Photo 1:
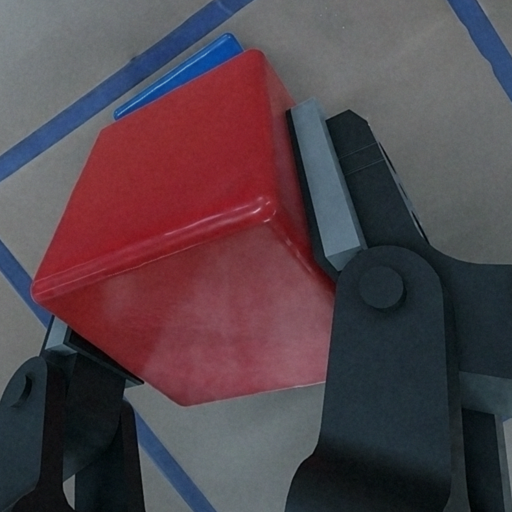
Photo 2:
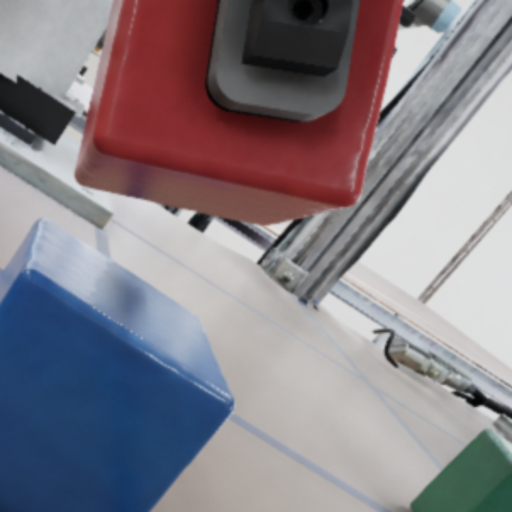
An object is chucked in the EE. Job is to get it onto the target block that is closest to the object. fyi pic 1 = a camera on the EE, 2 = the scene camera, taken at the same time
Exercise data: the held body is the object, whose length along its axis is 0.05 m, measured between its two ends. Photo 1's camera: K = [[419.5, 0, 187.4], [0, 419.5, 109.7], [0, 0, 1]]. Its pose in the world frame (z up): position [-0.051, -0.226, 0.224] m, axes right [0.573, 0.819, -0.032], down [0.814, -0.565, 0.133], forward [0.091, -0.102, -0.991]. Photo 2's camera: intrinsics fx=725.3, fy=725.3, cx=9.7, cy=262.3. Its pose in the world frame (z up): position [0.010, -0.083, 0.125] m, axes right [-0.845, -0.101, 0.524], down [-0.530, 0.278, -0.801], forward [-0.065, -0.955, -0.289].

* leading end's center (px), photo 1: (222, 153)
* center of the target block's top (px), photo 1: (211, 134)
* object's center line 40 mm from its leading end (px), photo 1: (215, 286)
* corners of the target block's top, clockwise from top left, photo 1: (109, 116), (230, 31), (313, 153), (193, 231)
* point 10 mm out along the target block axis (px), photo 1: (211, 140)
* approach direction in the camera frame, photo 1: [0.03, -0.13, 0.99]
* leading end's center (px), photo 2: (193, 196)
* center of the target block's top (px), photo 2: (127, 294)
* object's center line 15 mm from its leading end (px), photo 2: (208, 126)
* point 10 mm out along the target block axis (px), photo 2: (154, 258)
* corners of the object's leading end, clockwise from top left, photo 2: (91, 150), (361, 209), (267, 229), (72, 186)
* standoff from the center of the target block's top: 26.0 mm
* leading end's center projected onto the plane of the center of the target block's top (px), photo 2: (122, 294)
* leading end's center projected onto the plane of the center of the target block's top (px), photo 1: (218, 135)
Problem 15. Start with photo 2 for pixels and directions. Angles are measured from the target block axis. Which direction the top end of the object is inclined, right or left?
It is inclined to the left.
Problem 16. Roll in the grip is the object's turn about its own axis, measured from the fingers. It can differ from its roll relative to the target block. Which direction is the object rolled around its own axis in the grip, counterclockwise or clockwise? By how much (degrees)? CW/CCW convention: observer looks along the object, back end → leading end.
clockwise, 2 deg
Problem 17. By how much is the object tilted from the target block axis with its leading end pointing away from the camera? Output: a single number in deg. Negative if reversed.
-15
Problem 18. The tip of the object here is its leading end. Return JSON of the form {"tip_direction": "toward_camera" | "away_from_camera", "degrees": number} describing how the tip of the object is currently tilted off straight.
{"tip_direction": "toward_camera", "degrees": 15}
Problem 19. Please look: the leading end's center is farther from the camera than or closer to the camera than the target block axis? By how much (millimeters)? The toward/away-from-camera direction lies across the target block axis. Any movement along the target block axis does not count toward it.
closer, 2.2 mm
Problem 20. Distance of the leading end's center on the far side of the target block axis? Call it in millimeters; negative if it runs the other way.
-2.2
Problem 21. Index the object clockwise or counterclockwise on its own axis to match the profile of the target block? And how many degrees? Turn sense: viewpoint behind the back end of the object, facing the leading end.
counterclockwise, 2 deg
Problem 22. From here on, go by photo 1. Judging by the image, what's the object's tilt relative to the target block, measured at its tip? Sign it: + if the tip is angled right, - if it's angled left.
4°
